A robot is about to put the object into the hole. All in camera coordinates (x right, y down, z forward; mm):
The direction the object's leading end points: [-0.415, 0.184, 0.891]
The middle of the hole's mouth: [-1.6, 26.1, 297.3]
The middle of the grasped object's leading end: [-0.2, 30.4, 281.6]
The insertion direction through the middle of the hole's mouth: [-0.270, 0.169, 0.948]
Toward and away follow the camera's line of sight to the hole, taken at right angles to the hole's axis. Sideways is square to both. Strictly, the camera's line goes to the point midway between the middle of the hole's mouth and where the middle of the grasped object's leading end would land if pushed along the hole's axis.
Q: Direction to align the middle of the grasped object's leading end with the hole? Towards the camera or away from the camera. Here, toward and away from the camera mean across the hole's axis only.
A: Away

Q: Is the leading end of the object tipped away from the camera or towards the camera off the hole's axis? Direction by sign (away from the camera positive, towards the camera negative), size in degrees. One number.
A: -9

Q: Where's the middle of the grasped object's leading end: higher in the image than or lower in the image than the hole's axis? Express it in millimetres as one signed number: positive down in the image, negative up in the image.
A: +5.9
